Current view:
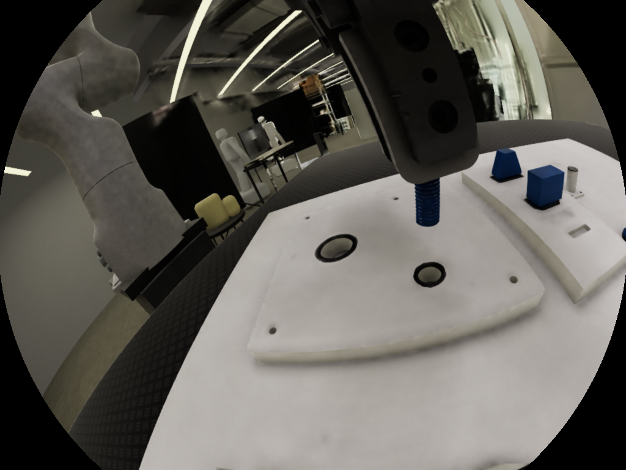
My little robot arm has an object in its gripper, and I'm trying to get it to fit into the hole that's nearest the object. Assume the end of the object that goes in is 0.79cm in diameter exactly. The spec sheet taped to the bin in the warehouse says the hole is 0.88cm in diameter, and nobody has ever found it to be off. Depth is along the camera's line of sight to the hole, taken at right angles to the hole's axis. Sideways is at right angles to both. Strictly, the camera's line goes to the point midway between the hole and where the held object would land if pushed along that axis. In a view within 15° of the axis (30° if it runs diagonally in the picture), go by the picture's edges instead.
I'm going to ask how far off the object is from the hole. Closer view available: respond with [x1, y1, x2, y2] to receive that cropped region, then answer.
[360, 140, 510, 290]
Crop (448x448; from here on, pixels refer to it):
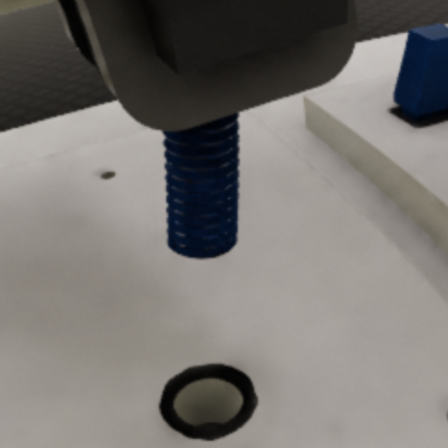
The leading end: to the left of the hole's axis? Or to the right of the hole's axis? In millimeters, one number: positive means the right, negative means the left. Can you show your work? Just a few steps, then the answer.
Leading end at (202, 240), hole at (208, 399)
Gap along the axis ≈ 20.7 mm
Pushed straight in, it lands at (212, 379)
Its miss has a component of 5.6 px to the right
Scale that way ≈ 7.72 px/mm
Offset = 5.6 / 7.72 = 0.7 mm
Answer: 0.7
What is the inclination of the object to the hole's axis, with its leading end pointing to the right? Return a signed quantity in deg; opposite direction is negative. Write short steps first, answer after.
Leading end at (202, 240)
10 mm back along its center line: (201, 154)
If it were straight, that would be at (190, 156)
The difference has a component of 11.1 px to the right
At about 9.53 px/mm, that's 11.1 / 9.53 = 1.2 mm
Its rear end leans asin(1.2 / 10) = 7° that way, so its leading end points to the left
Answer: -7
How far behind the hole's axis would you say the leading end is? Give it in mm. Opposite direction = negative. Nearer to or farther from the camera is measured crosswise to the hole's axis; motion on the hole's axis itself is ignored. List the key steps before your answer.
Leading end at (202, 240), hole at (208, 399)
Gap along the axis ≈ 20.7 mm
Pushed straight in, it lands at (212, 379)
Its miss has a component of 20.1 px away from the viewer
Scale that way ≈ 5.68 px/mm
Offset = 20.1 / 5.68 = 3.5 mm
Answer: 3.5
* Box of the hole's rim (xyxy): [173, 374, 242, 426]
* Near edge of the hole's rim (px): (208, 426)
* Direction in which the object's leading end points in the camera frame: [0.26, 0.82, 0.51]
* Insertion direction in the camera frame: [0.37, 0.81, 0.47]
